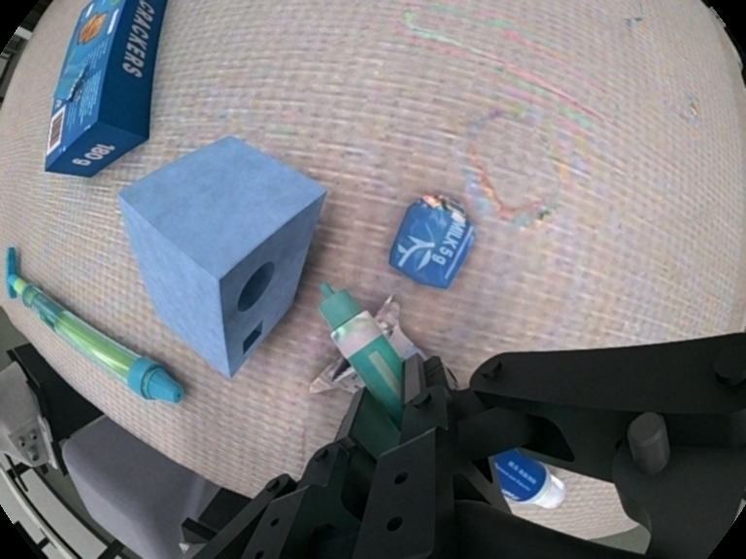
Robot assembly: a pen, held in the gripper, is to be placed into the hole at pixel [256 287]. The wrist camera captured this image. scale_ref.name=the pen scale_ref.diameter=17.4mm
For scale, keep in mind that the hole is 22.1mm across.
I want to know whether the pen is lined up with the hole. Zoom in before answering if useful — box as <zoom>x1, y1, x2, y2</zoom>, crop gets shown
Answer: <zoom>110, 150, 460, 500</zoom>
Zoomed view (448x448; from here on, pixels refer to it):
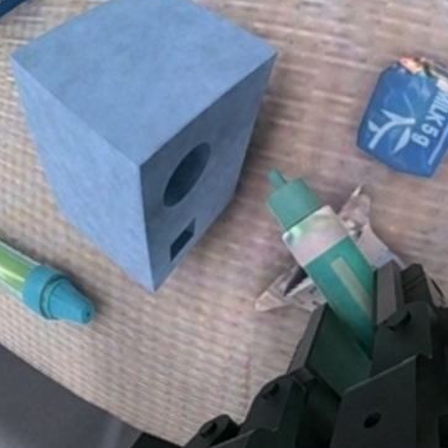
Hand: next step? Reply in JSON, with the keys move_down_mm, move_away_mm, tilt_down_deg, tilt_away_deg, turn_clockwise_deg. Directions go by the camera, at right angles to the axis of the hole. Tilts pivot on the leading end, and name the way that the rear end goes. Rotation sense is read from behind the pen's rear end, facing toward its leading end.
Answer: {"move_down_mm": 15.2, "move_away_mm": -11.1, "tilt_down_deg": -23, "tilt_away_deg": 6, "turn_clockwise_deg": 0}
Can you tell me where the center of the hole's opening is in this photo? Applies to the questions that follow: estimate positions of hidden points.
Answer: (187, 175)
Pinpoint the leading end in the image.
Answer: (271, 170)
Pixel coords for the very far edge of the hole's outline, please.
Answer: (198, 179)
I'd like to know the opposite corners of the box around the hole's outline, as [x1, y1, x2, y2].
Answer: [163, 142, 210, 206]
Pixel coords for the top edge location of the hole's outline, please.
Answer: (208, 143)
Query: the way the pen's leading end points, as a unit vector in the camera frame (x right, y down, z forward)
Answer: [-0.57, -0.80, 0.18]
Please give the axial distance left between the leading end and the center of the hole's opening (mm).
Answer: 18
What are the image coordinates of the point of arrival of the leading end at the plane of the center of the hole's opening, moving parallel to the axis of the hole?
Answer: (224, 139)
